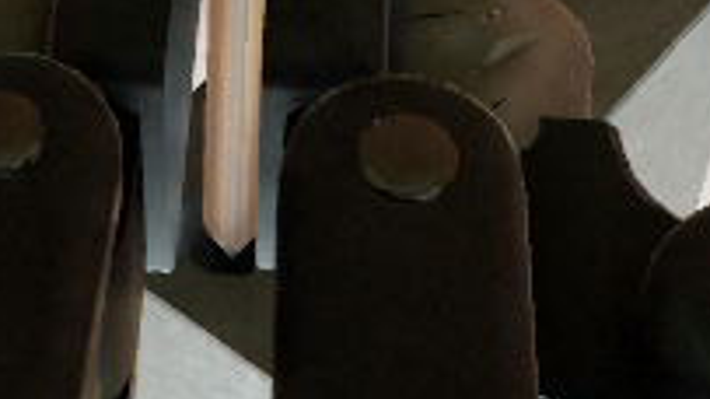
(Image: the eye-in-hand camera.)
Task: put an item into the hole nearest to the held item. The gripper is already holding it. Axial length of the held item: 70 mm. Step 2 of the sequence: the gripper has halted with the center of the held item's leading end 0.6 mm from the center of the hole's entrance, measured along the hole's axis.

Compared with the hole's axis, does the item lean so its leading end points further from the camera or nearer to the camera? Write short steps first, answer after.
Leading end at [231, 258]
20 mm back along its center line: [236, 79]
If it were straight, that would be at [235, 98]
The difference has a component of 19.9 px further from the camera
At about 10.19 px/mm, that's 19.9 / 10.19 = 2.0 mm
Its tail end leans asin(2.0 / 20) = 6° that way, so its leading end points nearer to the camera
So: Nearer
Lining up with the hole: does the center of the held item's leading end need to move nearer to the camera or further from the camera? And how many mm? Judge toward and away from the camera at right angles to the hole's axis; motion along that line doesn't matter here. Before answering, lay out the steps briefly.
Leading end at [231, 258], hole at [231, 228]
Gap along the axis ≈ 0.6 mm
Pushed straight in, it lands at [231, 262]
Its miss has a component of 33.7 px nearer to the camera
Scale that way ≈ 9.95 px/mm
Offset = 33.7 / 9.95 = 3.4 mm
So: Further, 3.4 mm
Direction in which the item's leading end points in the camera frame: [-0.03, 0.77, 0.63]
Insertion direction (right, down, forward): [-0.02, 0.71, 0.70]
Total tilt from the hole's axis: 6 degrees
